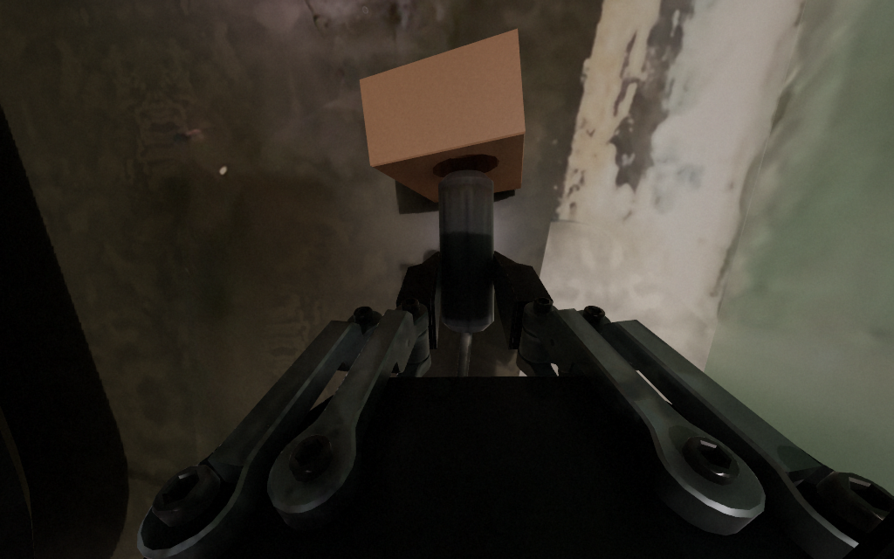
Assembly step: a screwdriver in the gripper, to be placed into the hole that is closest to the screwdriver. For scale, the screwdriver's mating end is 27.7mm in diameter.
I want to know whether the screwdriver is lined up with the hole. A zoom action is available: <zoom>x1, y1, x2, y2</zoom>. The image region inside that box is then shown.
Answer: <zoom>310, 100, 610, 400</zoom>
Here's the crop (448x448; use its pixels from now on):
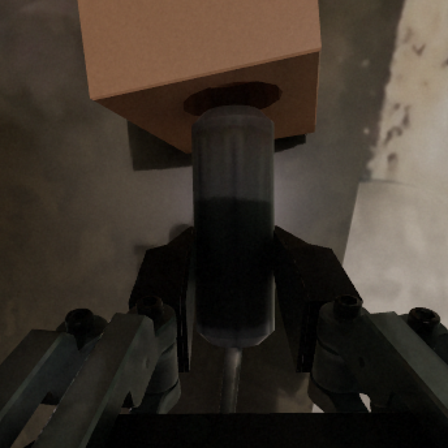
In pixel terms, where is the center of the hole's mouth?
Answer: (231, 101)
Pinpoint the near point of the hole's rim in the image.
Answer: (230, 82)
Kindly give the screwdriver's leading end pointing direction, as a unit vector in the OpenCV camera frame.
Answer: [0.00, -0.99, -0.11]
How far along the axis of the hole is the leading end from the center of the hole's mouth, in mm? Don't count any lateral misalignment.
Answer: 2.2 mm
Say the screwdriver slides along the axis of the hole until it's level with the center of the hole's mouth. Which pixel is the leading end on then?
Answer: (232, 106)
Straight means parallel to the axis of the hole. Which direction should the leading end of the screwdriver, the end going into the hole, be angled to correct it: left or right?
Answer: left
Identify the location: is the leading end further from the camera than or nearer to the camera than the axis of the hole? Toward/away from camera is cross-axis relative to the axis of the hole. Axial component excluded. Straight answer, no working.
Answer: further
